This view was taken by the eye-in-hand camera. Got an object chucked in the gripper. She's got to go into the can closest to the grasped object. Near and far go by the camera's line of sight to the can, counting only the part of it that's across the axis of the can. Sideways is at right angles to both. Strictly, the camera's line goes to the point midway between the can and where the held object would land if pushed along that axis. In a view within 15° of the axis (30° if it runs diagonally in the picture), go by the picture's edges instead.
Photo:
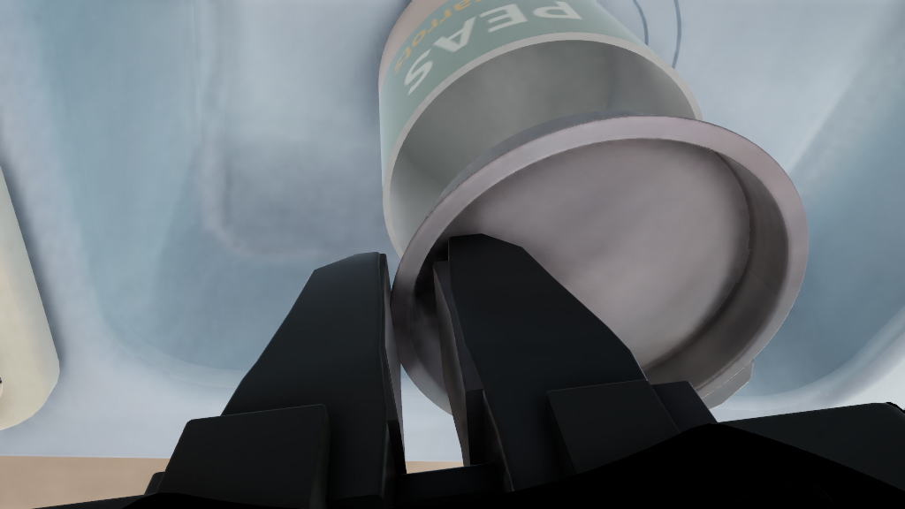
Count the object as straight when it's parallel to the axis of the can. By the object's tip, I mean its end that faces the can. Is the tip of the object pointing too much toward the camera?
No
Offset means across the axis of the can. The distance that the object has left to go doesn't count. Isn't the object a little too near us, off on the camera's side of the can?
No
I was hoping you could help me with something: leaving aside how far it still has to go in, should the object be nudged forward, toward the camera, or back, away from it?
forward
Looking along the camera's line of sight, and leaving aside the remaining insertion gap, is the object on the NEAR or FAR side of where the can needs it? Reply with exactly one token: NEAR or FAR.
FAR
